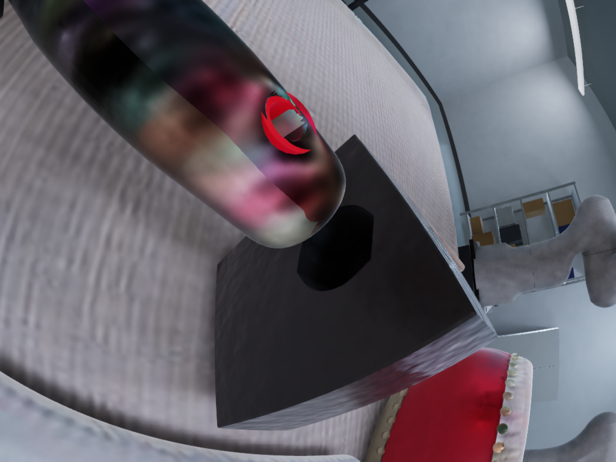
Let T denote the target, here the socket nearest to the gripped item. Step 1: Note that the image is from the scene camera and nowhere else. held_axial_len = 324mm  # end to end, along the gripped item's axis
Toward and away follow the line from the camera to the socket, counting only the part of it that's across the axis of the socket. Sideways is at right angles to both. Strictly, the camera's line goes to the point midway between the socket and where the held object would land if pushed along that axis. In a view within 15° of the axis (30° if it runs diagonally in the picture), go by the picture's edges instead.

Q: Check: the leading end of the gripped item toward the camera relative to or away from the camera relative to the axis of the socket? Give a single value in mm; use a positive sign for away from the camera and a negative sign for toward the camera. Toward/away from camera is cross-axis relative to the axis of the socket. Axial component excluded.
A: -10.5
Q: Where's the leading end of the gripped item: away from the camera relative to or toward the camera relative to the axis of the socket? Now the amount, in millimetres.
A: toward, 10.5 mm
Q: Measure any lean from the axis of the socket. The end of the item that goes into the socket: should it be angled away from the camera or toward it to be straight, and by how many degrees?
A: Away from the camera, 9°
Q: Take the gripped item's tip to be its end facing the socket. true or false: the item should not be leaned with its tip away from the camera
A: false
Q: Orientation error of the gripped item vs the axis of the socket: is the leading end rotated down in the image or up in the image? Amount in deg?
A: down, 7°
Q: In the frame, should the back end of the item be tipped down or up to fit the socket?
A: down
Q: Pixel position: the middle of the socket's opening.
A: [332, 245]
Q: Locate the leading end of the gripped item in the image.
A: [316, 215]
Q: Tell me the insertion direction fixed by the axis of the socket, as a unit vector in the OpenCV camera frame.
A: [0.69, 0.45, 0.57]
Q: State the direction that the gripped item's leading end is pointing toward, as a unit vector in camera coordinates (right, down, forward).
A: [0.68, 0.58, 0.45]
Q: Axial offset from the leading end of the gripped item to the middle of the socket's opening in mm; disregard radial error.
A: 18.6 mm
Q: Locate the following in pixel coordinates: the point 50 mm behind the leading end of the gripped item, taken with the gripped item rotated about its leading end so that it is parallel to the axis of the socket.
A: [122, 82]
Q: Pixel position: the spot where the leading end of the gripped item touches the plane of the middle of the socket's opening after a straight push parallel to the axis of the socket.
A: [361, 247]
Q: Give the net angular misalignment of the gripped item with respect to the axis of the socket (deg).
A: 11°
